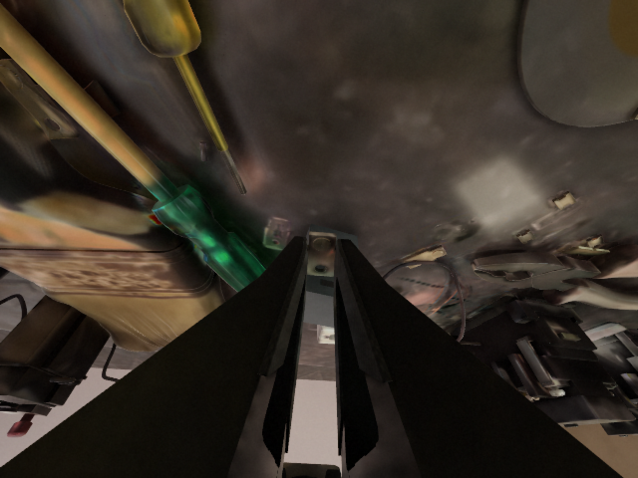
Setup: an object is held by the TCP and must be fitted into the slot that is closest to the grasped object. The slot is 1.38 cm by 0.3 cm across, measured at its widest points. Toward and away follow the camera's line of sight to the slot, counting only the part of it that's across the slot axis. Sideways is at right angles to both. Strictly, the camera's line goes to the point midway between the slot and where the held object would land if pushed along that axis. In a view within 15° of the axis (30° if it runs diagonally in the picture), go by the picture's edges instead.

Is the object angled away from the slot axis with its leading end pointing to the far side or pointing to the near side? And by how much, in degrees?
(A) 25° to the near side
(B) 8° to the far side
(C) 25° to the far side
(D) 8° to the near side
B

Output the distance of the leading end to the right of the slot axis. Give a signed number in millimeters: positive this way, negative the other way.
-9

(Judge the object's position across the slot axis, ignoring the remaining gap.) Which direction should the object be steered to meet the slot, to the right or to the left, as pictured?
It should be steered to the right.

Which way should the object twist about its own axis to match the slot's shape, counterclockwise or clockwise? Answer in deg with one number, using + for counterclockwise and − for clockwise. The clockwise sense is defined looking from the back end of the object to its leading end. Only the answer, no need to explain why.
0

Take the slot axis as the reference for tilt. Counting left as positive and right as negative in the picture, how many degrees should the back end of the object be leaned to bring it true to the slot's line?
-13°

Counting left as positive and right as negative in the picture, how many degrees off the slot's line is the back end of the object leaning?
13°
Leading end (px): [320, 274]
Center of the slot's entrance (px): [335, 285]
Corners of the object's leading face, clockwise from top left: [306, 271], [334, 273], [334, 277], [305, 274]
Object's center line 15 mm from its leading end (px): [321, 252]
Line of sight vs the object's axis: 35°
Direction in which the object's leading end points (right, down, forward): [-0.04, 0.69, 0.72]
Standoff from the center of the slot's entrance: 6 mm
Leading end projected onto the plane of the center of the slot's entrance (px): [316, 281]
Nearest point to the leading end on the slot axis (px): [340, 278]
